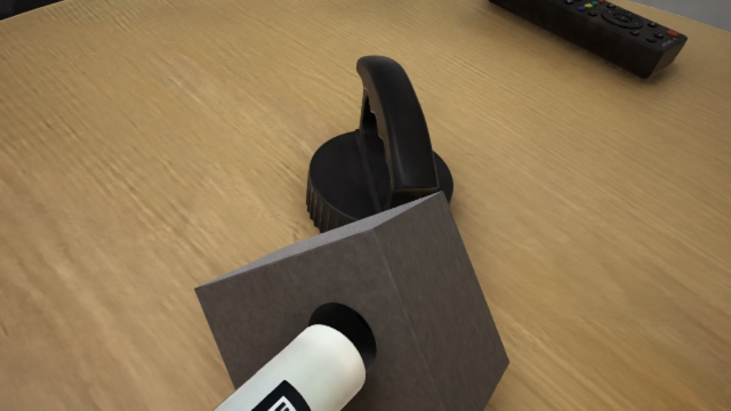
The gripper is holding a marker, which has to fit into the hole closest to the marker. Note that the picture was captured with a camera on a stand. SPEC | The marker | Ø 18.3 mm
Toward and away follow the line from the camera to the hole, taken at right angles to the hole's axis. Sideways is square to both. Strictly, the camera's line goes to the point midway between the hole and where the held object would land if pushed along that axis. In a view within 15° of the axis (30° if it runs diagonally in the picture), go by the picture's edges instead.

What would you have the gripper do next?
Tilt the marker's tail end 3.2° toward the top of the picture and 8.6° toward the viewer, pivoting on its leading end. Move the marker 2.0 mm toward the top of the picture and 0.9 mm away from the viewer. Then slide it straight in.
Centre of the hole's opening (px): [341, 340]
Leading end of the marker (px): [332, 358]
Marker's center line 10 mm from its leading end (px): [305, 385]
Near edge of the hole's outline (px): [365, 320]
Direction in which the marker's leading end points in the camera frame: [0.54, -0.35, 0.77]
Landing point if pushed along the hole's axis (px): [348, 345]
